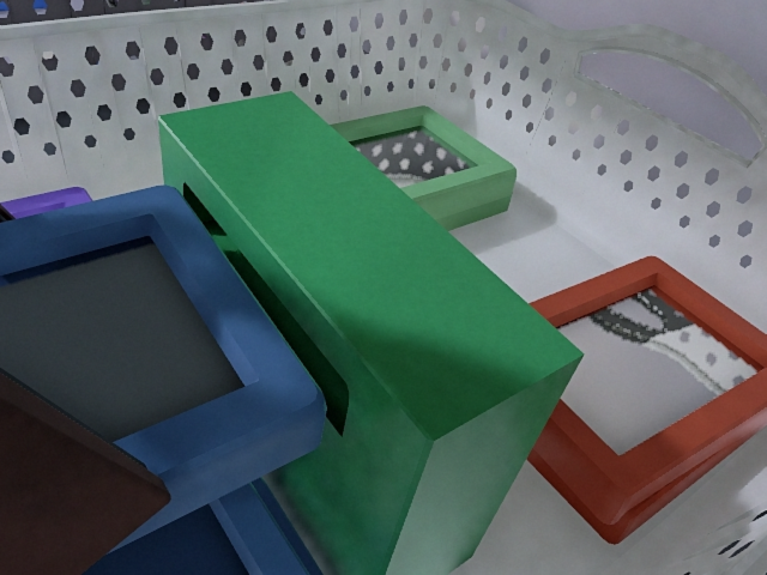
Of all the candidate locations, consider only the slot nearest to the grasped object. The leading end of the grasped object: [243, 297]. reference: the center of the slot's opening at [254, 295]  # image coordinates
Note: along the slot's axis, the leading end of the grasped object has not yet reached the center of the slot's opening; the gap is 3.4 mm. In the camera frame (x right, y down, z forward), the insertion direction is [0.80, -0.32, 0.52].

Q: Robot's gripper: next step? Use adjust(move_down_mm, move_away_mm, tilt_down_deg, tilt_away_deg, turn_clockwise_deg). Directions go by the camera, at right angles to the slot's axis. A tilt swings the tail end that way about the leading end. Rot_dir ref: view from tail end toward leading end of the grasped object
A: adjust(0.4, 2.7, 1, -1, -2)
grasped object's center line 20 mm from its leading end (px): [150, 329]
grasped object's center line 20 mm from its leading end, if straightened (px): [151, 330]
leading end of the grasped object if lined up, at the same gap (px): [240, 300]
